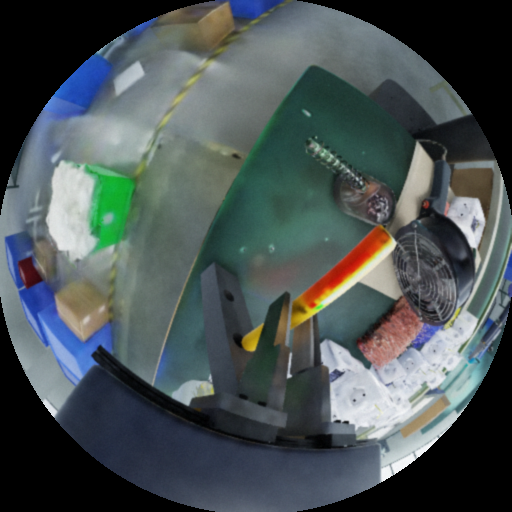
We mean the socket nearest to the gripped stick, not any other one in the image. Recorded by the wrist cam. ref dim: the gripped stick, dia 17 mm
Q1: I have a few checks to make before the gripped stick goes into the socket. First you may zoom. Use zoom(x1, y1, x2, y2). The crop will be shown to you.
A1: zoom(180, 300, 280, 400)
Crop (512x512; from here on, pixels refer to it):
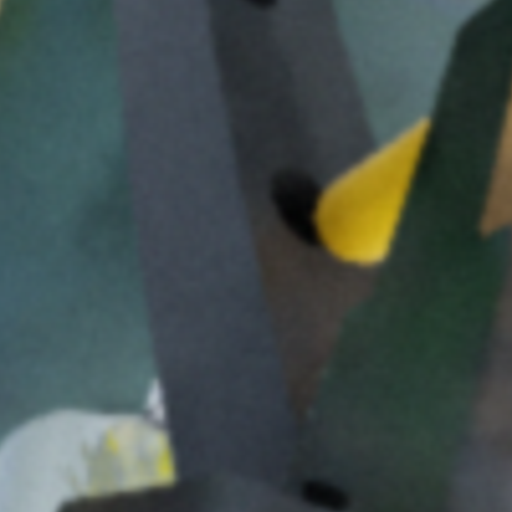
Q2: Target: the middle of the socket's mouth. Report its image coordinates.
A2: [304, 206]
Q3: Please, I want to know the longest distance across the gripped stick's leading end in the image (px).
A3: 83
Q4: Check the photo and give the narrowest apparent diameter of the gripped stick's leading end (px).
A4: 65
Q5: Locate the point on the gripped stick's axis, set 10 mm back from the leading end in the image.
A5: [379, 207]
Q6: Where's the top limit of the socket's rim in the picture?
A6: [279, 166]
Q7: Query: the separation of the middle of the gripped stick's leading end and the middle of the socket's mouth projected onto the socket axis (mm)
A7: 6
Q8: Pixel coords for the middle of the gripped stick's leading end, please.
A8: [350, 225]
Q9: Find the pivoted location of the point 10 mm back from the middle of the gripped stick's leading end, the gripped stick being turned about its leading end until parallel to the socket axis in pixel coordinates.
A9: [389, 201]
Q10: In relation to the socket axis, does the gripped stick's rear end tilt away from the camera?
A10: no
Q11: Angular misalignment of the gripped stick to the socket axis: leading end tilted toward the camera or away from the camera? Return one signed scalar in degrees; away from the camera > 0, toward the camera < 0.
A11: 20.4
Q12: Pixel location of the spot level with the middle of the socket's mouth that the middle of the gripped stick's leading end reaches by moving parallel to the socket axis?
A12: [326, 239]
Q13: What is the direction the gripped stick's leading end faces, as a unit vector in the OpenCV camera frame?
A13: [-0.56, 0.65, 0.51]
